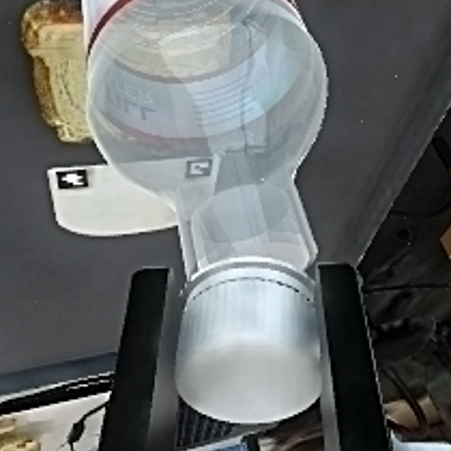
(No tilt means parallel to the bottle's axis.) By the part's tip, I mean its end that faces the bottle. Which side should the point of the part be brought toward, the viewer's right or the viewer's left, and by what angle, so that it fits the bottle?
The viewer's left, 12°
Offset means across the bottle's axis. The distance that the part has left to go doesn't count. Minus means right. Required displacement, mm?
-3 mm
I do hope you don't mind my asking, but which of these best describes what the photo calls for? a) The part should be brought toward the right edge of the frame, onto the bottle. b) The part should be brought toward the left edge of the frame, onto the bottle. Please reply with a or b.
a
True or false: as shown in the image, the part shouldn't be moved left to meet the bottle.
True
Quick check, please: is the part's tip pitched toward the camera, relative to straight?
No
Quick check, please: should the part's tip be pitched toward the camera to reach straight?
Yes
